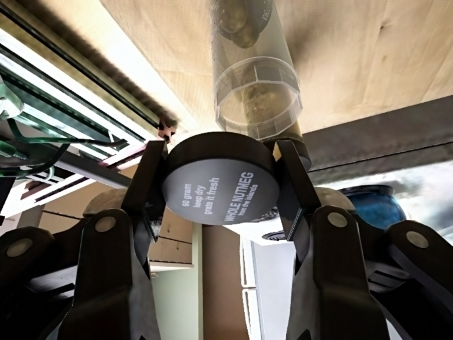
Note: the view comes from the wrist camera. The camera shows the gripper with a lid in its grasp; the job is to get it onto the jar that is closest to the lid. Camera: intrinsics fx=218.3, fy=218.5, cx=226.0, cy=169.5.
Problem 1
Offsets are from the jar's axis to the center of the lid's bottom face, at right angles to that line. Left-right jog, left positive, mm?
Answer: -21.1 mm
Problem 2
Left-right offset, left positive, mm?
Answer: 21.1 mm
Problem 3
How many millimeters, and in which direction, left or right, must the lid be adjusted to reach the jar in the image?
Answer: 21.1 mm, right
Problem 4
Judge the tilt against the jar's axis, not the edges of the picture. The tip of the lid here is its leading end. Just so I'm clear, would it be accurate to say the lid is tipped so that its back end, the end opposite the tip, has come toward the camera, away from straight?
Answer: Yes
